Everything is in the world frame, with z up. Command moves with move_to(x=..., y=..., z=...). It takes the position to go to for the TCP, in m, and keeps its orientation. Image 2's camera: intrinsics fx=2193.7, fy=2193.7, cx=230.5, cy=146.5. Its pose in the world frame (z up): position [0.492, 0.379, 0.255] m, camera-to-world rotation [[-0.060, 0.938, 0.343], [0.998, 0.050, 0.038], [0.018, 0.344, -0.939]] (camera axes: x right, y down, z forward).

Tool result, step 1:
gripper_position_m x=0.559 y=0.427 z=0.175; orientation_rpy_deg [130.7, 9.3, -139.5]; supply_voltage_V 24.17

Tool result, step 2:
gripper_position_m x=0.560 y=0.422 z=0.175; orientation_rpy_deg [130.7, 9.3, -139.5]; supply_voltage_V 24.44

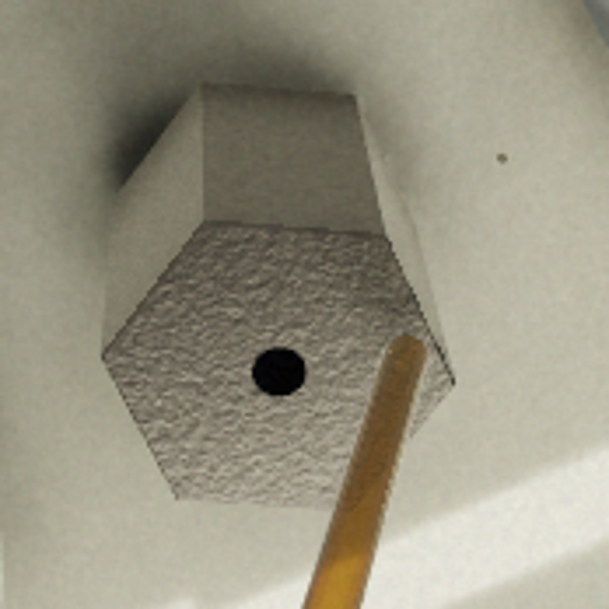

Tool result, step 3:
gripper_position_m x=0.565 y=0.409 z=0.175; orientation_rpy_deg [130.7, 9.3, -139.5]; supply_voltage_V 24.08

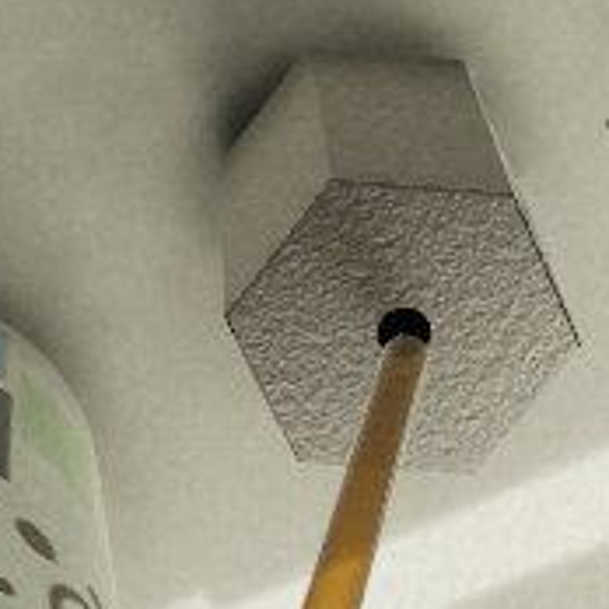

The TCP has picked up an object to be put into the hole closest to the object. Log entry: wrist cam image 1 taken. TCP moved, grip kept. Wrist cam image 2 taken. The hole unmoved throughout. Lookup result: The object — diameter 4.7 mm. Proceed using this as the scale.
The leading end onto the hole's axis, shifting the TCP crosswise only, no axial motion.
move_to(x=0.565, y=0.409, z=0.175)

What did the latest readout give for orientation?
[130.7, 9.3, -139.5]

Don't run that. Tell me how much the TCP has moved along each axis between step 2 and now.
x=0.005 y=-0.013 z=0.000
